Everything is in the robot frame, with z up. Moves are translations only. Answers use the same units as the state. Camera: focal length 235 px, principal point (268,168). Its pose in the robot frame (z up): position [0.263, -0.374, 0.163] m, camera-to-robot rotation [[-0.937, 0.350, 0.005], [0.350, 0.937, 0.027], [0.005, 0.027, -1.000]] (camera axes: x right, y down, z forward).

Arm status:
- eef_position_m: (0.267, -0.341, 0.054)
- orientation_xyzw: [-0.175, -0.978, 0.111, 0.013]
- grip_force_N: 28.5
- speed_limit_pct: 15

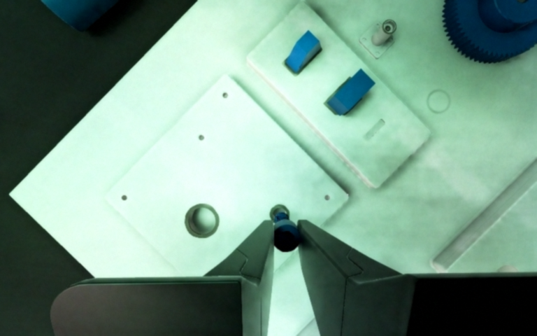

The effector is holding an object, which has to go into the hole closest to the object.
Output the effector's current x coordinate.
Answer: 0.267

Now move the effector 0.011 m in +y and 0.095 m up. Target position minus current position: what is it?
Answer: (0.000, 0.011, 0.095)

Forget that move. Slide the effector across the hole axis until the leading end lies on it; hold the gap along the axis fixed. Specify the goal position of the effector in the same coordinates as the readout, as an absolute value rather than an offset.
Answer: (0.268, -0.339, 0.054)
